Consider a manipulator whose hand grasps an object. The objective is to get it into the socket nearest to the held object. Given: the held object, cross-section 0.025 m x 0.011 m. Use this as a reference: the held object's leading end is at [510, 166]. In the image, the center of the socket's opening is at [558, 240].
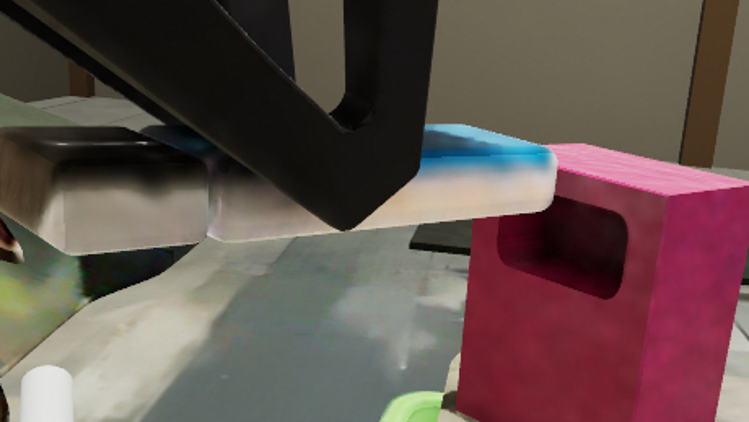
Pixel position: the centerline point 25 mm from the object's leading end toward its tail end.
[394, 171]
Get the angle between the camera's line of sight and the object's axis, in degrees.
45
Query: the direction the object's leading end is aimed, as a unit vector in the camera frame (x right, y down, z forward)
[0.66, -0.15, 0.73]
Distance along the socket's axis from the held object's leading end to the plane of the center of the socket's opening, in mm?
11.3 mm
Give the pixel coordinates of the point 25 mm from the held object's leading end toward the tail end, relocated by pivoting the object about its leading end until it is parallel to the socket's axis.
[401, 173]
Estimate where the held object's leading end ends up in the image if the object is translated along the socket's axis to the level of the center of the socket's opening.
[551, 163]
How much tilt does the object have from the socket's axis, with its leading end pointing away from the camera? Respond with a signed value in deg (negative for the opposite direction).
-4
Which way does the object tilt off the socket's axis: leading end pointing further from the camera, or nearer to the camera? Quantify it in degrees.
4 deg nearer
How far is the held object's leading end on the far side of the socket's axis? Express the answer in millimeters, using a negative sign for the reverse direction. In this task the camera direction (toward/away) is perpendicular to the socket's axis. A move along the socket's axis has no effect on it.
-0.4
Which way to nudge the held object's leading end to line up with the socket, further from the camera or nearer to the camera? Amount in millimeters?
0.4 mm further
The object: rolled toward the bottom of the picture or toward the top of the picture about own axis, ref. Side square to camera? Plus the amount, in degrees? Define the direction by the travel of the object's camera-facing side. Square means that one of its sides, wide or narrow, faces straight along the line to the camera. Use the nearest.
14 deg down
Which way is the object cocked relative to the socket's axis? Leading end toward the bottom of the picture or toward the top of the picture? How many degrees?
1 deg down
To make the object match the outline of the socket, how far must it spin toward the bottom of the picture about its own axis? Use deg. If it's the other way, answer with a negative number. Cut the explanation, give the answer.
-1
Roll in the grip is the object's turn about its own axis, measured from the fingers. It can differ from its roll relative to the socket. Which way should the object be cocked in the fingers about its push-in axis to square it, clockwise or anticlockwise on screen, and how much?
clockwise, 8°
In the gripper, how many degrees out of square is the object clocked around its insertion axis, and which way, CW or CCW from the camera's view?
8° CCW
